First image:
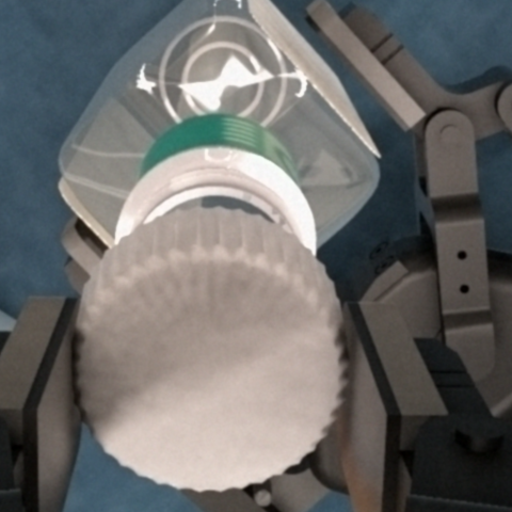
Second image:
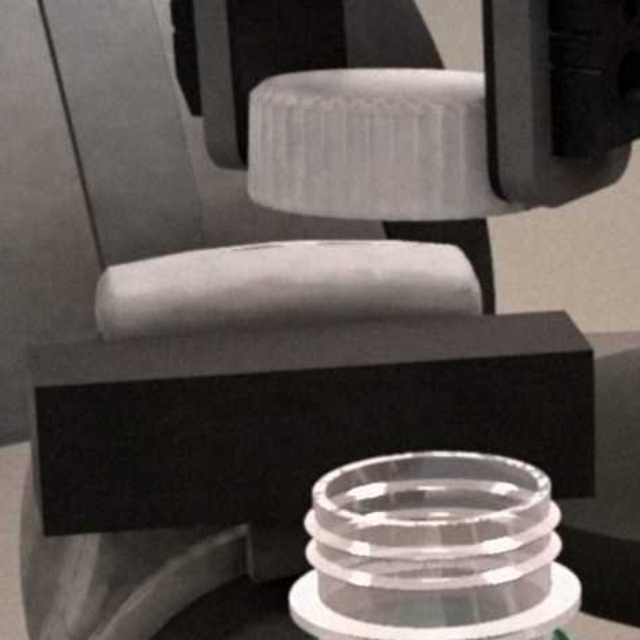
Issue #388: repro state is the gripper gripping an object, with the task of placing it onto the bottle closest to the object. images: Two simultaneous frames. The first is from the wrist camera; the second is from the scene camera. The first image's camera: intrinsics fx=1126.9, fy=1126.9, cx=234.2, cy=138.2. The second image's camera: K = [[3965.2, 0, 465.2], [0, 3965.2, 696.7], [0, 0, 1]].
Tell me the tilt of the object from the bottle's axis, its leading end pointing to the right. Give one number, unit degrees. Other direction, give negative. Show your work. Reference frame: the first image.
Leading end at [209, 325]
10 mm back along its center line: [209, 362]
If it were straight, that would be at [207, 354]
The difference has a component of 1.8 px to the right
At about 7.62 px/mm, that's 1.8 / 7.62 = 0.2 mm
Its rear end leans asin(0.2 / 10) = 1° that way, so its leading end points to the left
Answer: -1
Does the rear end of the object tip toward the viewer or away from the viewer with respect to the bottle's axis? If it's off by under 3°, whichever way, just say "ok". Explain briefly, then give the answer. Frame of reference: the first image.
If it were straight, the object would be seen about 22° from end-on
It's seen about 28° from end-on
Its rear end leans 28 - 22 = 6° away from the viewer, so its leading end points toward the viewer
Answer: Away
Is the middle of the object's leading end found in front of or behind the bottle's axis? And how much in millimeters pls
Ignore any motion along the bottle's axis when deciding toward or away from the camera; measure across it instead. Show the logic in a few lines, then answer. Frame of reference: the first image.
The first image: leading end at [209, 325], bottle at [214, 270]
The second image: leading end at [398, 198], bottle at [431, 487]
Let g be the gap along the axis, d the offset away from the first image's camera, and s the offset to the right in the first image
s ≈ -0.4 mm
In the first image it looks 7.8 mm out along the axis: 0.33 g + 0.94 d = 7.8
In the second image it looks 35.5 mm out along the axis: 0.95 g + 0.25 d + 0.19 s = 35.5
Solving: g = 38.9 mm, d = -5.3 mm
Answer: 5.3 mm in front
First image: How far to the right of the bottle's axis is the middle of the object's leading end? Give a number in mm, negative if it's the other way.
-0.4
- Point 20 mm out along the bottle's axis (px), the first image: [212, 312]
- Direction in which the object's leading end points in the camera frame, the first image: [-0.02, -0.32, 0.95]
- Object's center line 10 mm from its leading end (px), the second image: [399, 117]
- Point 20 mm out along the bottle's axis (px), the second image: [426, 335]
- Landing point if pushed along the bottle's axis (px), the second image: [408, 499]
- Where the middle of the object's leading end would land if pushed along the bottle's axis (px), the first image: [214, 240]
